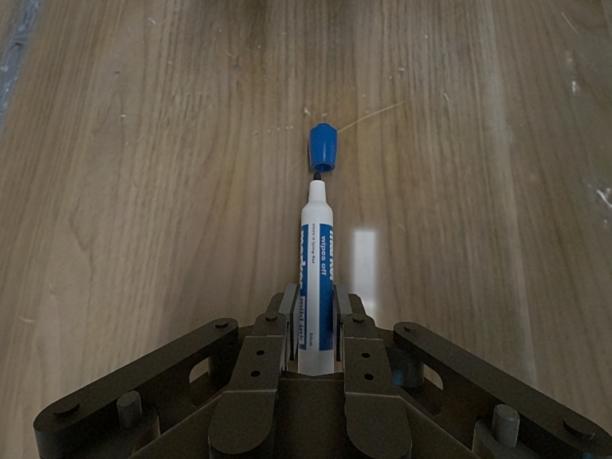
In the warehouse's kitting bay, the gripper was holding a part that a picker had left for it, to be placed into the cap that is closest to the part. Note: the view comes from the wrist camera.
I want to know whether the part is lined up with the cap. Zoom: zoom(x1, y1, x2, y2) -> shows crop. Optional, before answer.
zoom(270, 160, 370, 260)
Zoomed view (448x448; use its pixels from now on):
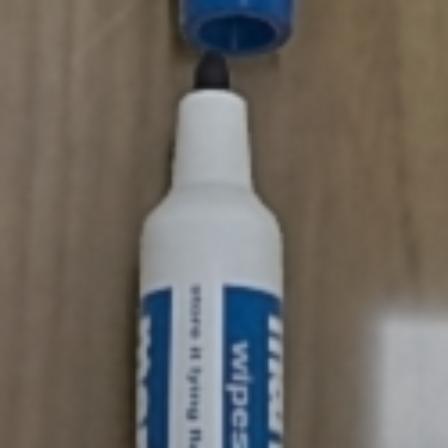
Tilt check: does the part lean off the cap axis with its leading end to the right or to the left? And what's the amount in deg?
1° left
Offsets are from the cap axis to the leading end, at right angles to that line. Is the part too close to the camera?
Yes.
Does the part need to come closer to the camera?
No.
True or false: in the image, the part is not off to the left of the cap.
False
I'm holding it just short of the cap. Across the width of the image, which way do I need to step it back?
To the right.
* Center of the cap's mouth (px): (236, 34)
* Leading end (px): (208, 45)
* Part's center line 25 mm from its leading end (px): (207, 221)
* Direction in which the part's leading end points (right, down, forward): [0.02, -0.97, 0.25]
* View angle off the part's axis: 64°
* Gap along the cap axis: 3 mm
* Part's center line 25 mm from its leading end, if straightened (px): (204, 222)
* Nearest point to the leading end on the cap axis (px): (236, 54)
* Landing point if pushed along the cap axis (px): (209, 25)
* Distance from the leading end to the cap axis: 5 mm
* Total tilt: 1°
